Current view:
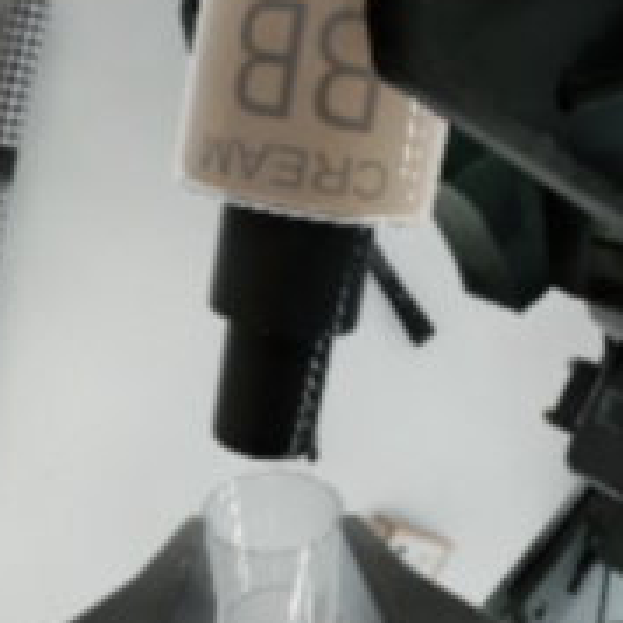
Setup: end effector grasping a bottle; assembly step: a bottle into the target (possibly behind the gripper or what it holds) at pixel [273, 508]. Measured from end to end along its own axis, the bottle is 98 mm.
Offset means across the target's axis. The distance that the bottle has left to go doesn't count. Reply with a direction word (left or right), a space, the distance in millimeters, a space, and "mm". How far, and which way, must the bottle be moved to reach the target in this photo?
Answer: right 1 mm
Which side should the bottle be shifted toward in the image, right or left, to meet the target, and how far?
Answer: Right, 1 mm
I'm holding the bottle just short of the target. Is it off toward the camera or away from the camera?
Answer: It's off away from the camera.
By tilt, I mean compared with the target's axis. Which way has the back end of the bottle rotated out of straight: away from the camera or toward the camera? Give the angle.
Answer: Away from the camera, 8°
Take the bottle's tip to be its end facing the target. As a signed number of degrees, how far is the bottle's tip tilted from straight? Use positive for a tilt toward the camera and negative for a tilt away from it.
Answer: +8°
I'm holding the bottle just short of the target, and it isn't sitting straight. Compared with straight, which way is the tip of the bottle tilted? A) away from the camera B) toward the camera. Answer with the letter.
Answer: B
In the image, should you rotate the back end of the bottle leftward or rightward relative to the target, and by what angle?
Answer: Leftward, 11°
